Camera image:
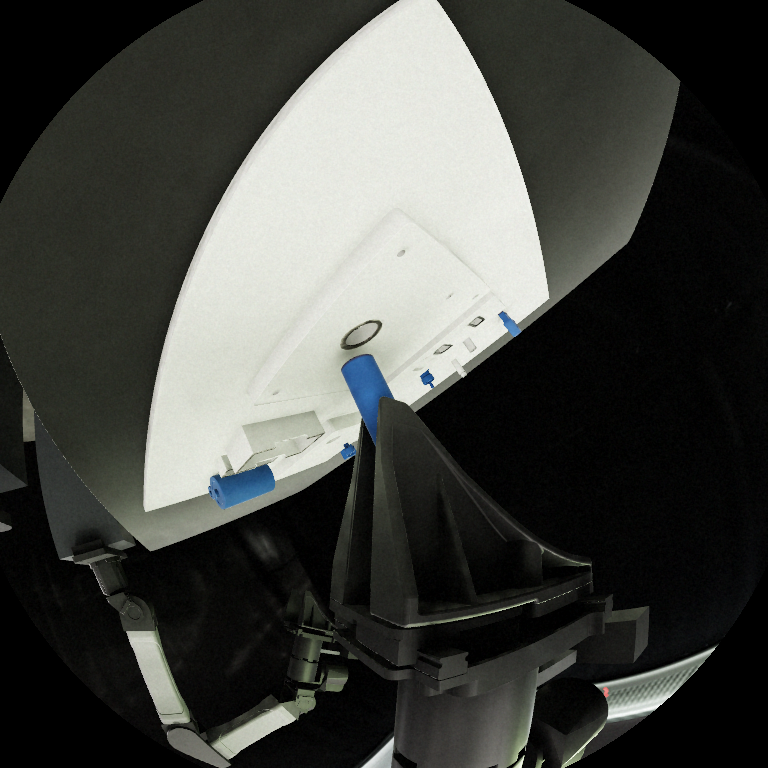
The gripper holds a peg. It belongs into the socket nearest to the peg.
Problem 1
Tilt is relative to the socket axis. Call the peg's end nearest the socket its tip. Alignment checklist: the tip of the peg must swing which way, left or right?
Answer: left
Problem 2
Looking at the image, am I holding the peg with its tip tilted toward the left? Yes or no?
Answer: No
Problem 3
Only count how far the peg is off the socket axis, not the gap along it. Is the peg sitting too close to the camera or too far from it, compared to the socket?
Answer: Too close
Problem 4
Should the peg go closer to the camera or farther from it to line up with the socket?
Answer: Farther
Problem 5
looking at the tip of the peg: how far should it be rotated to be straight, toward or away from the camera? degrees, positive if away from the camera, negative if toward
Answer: -3°
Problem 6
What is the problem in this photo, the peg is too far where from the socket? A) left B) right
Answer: A
